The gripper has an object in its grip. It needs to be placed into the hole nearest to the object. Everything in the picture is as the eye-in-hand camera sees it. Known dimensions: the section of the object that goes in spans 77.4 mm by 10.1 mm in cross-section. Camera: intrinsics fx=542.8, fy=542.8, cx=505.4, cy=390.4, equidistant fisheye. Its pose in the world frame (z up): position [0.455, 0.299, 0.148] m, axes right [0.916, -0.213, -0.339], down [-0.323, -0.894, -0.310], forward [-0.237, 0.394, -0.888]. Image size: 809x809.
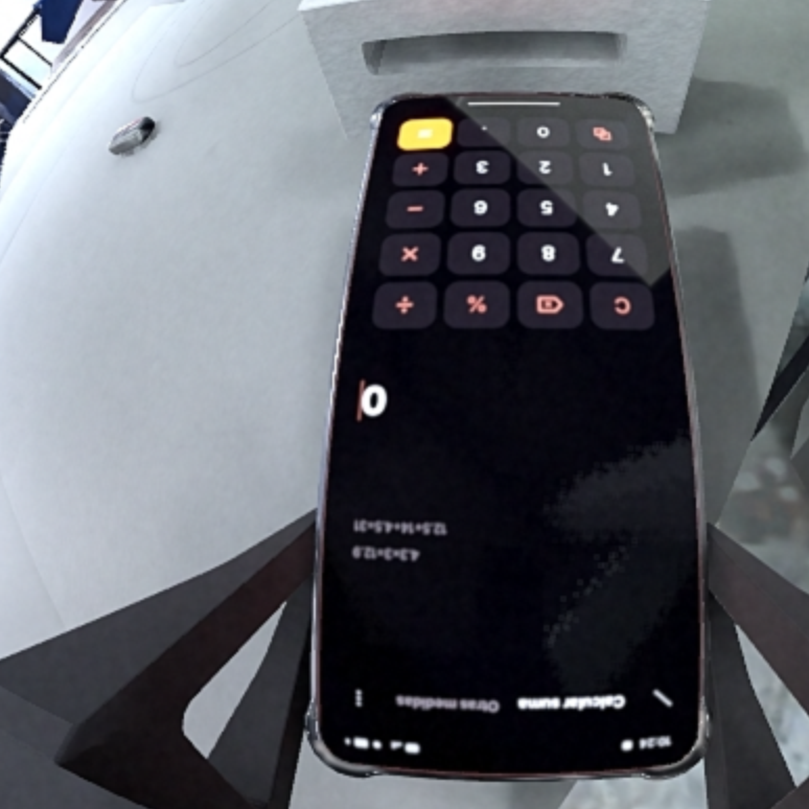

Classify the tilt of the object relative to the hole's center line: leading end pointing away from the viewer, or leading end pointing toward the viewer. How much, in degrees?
0 degrees
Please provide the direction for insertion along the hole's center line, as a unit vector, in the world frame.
[0.23, 0.97, 0.00]
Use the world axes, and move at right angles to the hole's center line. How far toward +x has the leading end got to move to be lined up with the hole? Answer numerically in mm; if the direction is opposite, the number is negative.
-4.5
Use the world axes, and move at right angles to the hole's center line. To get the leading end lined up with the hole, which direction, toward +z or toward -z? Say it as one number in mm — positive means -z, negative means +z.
-3.4
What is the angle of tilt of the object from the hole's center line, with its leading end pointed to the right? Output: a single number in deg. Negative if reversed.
0
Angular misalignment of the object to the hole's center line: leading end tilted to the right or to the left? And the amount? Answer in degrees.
0 degrees
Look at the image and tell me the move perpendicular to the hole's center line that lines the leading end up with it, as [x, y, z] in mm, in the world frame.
[-4.5, 1.1, 3.4]
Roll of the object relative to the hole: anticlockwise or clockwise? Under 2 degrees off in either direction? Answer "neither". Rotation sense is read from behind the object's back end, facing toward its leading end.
neither
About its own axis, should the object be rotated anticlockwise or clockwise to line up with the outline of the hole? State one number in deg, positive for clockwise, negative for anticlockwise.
-1
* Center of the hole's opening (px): (494, 49)
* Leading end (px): (512, 98)
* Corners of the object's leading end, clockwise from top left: (392, 90), (632, 90), (627, 114), (397, 114)
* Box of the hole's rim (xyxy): [359, 33, 629, 76]
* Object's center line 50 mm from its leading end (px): (512, 238)
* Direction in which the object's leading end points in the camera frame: [0.01, -0.95, 0.33]
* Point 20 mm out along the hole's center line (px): (492, 88)
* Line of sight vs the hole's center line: 35 degrees
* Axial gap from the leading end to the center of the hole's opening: 22.7 mm
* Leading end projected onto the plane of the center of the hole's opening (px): (512, 53)
